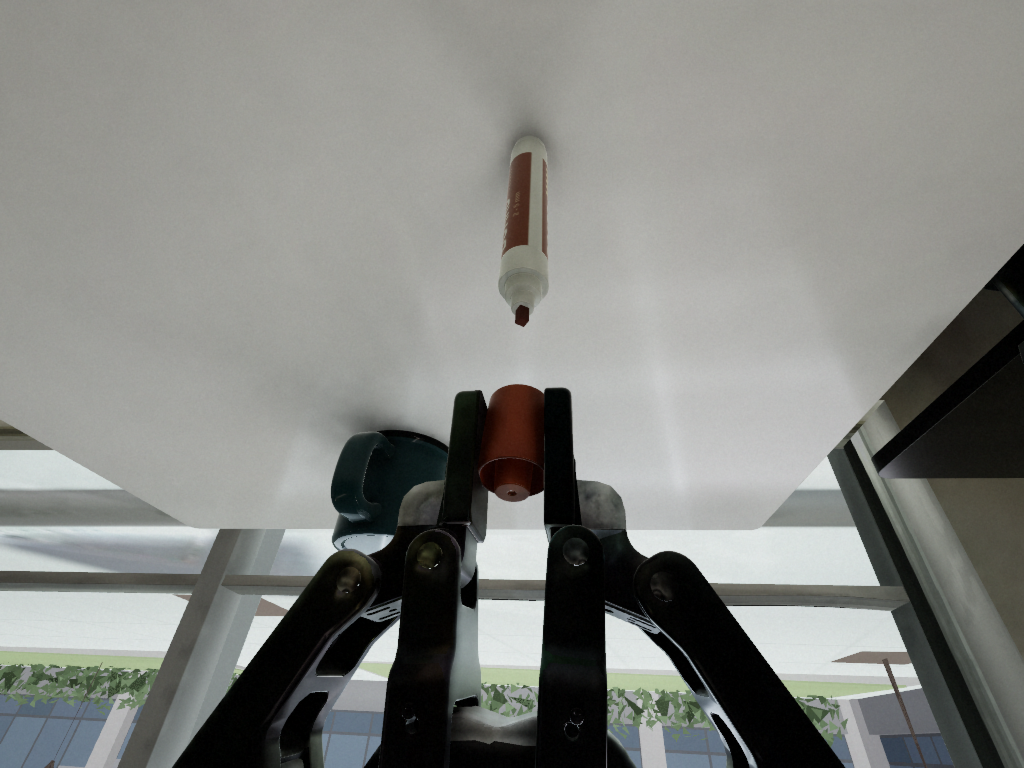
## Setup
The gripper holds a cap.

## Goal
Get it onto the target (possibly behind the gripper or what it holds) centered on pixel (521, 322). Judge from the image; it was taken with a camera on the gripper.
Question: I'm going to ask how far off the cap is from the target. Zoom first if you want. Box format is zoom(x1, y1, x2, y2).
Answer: zoom(410, 210, 700, 500)
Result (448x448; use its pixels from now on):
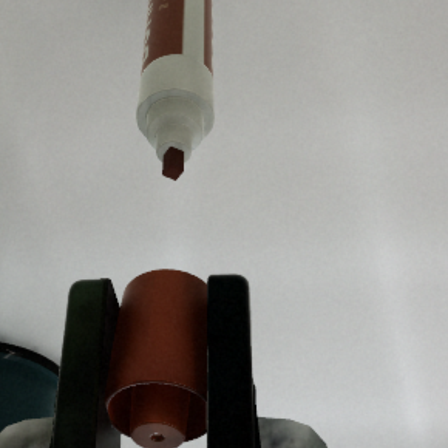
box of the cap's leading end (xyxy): [122, 267, 216, 330]
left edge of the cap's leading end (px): x=122, y=297

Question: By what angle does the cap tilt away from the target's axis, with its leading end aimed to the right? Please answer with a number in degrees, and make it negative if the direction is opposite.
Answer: 2
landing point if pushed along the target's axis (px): x=173, y=191

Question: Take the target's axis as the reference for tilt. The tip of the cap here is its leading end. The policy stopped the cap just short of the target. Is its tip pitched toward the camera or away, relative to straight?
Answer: Its tip is pitched away from the camera.

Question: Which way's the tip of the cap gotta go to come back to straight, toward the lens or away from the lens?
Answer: Toward
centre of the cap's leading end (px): x=169, y=300
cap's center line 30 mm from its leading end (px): x=157, y=436

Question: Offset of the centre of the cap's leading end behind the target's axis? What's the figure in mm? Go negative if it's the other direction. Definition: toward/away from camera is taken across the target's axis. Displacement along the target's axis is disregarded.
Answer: 5.3

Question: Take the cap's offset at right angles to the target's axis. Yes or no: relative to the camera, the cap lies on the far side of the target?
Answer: Yes
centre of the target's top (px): x=172, y=173
